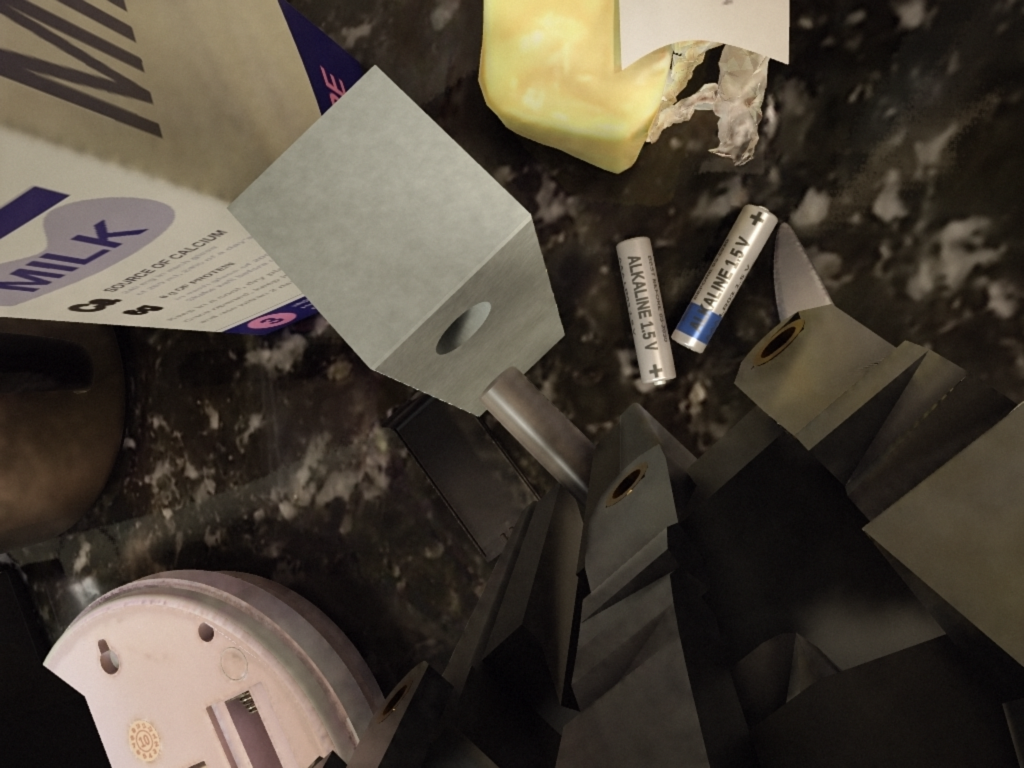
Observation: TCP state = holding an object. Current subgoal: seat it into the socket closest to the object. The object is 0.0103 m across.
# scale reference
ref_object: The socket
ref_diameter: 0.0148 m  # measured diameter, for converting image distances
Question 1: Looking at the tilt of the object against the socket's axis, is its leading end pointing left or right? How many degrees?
Left, 1°
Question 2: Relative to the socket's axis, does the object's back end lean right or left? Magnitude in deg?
Right, 1°
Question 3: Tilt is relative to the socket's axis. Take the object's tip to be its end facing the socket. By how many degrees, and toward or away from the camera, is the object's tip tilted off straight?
5 degrees, toward the camera.
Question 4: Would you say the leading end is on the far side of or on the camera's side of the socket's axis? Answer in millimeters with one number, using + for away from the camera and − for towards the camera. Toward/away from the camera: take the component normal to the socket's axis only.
2.8
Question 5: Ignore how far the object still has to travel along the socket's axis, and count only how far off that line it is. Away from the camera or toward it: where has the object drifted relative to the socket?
Away from it
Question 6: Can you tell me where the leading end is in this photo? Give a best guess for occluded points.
(495, 381)
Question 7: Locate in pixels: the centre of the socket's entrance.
(463, 328)
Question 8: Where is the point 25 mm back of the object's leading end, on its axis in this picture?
(582, 469)
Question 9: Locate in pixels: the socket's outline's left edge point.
(437, 353)
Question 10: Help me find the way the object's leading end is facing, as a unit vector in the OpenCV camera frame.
[-0.70, -0.70, 0.11]
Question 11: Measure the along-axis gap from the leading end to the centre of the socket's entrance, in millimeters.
11.9 mm
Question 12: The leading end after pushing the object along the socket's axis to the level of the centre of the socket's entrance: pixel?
(456, 341)
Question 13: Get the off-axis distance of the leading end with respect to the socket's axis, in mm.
4.0 mm
